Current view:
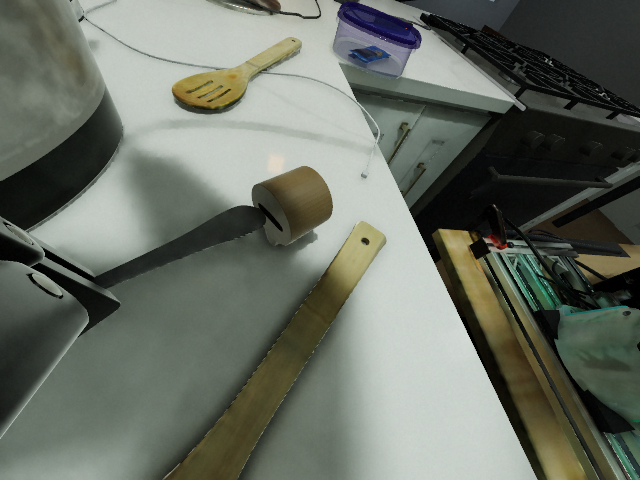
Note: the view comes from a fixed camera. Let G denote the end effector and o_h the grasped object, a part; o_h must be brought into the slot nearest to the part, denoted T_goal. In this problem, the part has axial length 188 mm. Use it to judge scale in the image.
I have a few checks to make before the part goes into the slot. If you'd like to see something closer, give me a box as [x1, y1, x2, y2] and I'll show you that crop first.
[90, 110, 320, 340]
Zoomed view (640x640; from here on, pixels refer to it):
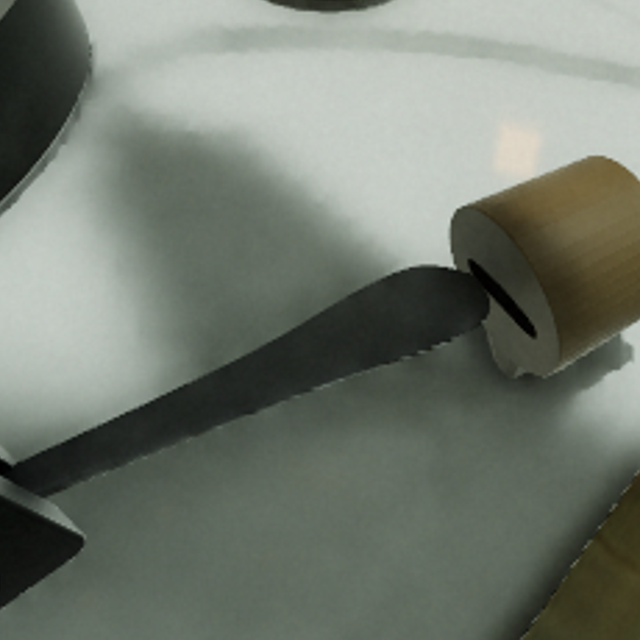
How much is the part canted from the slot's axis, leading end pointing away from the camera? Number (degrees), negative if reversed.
19
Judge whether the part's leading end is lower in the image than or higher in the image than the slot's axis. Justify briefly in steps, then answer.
Leading end at (474, 280), slot at (501, 296)
Gap along the axis ≈ 5.1 mm
Pushed straight in, it lands at (493, 271)
Its miss has a component of 26.1 px up in the image
Scale that way ≈ 4.33 px/mm
Offset = 26.1 / 4.33 = 6.0 mm
Final answer: higher
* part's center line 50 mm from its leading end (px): (259, 382)
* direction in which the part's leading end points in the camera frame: [0.50, -0.44, 0.75]
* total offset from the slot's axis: 6.8 mm
